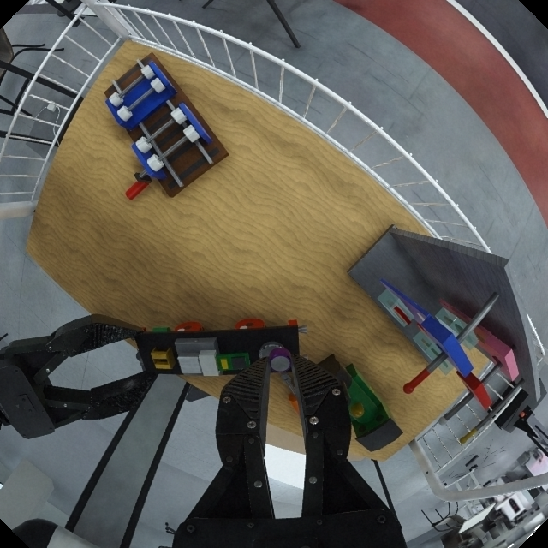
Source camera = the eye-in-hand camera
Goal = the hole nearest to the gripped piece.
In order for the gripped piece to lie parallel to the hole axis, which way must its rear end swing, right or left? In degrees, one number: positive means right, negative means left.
0
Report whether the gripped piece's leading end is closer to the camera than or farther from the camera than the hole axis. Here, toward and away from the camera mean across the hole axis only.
Closer
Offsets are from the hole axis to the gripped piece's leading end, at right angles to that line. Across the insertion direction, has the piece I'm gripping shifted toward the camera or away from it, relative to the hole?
It has shifted toward the camera.
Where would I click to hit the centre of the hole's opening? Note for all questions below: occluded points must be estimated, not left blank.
[272, 355]
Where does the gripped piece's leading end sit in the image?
[279, 356]
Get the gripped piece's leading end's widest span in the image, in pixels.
22 px
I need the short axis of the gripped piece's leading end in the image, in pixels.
18 px
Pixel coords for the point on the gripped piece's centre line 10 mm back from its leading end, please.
[280, 363]
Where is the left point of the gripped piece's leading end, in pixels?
[268, 356]
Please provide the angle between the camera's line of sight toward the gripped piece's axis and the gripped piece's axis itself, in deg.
35°
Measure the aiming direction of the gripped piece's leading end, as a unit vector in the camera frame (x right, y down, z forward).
[-0.01, -0.29, 0.96]
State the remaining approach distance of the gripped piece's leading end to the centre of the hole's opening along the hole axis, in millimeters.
15.7 mm
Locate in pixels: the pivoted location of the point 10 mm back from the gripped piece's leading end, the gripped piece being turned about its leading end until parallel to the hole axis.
[280, 363]
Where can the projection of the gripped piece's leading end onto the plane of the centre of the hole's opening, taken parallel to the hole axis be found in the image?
[279, 346]
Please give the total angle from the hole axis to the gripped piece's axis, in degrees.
1°
